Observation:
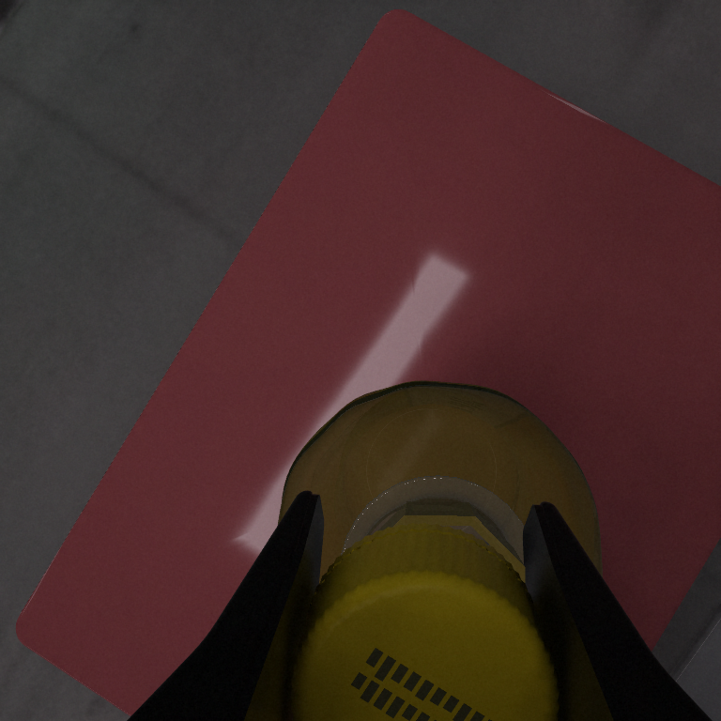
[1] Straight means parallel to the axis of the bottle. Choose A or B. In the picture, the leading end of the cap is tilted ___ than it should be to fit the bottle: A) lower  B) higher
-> B
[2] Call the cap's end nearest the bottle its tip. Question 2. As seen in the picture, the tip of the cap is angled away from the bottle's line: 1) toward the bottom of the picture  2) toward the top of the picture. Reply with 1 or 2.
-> 2
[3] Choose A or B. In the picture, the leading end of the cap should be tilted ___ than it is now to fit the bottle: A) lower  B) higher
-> A
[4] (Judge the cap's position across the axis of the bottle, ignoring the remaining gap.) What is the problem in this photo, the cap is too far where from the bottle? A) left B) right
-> A
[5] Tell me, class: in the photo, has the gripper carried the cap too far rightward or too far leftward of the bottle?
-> It has carried it too far leftward.
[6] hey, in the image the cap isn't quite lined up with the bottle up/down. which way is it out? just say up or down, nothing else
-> down
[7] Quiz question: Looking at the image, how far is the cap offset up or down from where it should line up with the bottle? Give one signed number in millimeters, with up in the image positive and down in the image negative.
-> -3.2 mm
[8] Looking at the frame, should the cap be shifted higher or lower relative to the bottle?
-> Higher
